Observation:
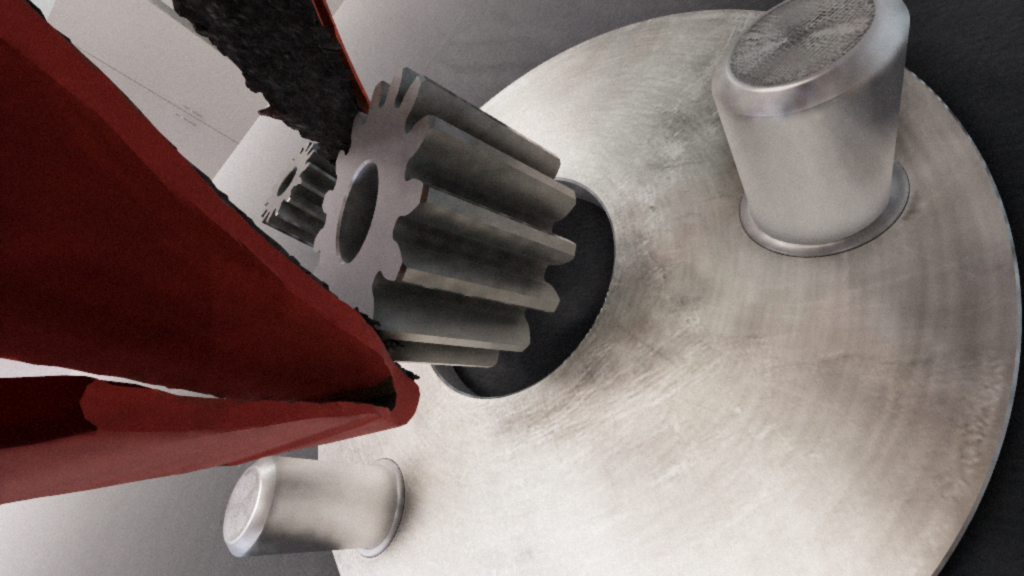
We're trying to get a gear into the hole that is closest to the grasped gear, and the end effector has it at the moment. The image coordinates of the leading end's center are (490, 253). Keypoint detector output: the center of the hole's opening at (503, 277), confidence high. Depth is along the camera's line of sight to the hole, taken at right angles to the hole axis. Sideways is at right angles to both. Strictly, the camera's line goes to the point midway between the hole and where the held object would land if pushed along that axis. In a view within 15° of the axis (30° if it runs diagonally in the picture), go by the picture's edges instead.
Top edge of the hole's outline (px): (570, 180)
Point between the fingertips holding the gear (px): (399, 255)
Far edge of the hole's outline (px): (451, 240)
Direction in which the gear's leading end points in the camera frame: [0.74, 0.18, 0.64]
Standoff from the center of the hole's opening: 10 mm
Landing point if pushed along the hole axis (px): (522, 276)
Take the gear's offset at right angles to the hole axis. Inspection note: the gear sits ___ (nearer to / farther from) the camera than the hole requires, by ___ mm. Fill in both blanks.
Nearer to, 5 mm
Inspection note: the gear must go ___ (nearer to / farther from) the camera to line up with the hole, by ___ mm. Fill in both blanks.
Farther from, 5 mm
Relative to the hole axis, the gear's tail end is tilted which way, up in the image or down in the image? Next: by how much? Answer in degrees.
Down, 15°
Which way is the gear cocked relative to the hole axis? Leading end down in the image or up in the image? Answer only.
Up
